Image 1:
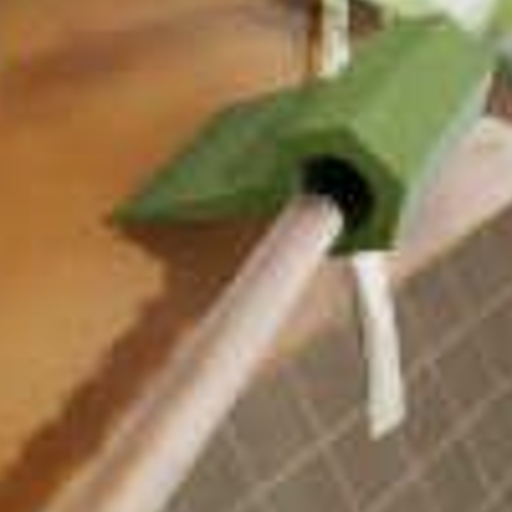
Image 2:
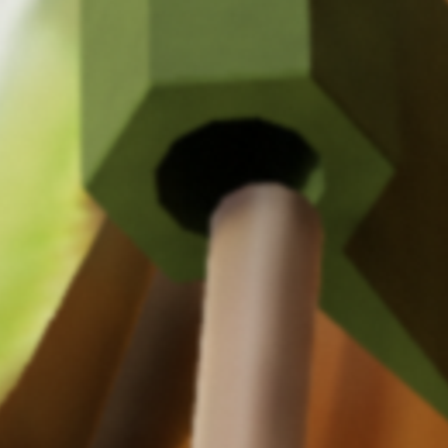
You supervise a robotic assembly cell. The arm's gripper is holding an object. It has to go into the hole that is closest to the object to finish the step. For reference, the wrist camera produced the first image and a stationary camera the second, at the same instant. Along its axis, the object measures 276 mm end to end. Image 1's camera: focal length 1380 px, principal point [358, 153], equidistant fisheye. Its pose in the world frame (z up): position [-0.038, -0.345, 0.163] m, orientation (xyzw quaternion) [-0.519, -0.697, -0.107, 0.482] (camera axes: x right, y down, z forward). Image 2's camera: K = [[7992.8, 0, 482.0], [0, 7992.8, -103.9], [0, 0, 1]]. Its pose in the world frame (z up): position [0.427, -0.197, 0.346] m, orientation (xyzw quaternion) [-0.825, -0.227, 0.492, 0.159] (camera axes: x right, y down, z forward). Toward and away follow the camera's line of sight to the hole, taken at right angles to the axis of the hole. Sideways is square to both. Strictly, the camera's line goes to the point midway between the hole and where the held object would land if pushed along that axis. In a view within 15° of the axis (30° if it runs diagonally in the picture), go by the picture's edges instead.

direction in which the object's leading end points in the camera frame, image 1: [0.27, -0.39, 0.88]
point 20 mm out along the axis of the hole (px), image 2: [243, 351]
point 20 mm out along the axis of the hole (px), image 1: [283, 257]
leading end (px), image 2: [267, 222]
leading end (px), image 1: [315, 217]
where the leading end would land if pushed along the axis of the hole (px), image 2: [266, 186]
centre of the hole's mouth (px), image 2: [239, 180]
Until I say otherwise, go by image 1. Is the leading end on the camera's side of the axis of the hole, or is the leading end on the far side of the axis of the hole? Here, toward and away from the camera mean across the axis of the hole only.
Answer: far side
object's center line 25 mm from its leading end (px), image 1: [262, 292]
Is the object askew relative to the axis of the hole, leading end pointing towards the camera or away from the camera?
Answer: away
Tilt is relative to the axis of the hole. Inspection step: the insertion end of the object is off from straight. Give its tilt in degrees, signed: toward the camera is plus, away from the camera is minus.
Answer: -5°
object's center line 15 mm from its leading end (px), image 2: [256, 343]
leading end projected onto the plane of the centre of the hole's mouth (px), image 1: [325, 204]
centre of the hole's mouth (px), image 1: [332, 195]
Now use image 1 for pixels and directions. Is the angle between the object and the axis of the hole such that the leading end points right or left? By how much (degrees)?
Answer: 2° left
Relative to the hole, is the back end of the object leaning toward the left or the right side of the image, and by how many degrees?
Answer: Toward the right side, 2 degrees
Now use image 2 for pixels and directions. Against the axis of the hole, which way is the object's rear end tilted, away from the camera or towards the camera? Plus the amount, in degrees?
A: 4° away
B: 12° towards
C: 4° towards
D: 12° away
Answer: C
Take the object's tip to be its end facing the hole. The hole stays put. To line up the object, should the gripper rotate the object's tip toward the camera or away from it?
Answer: Rotate the tip 4° toward the camera.
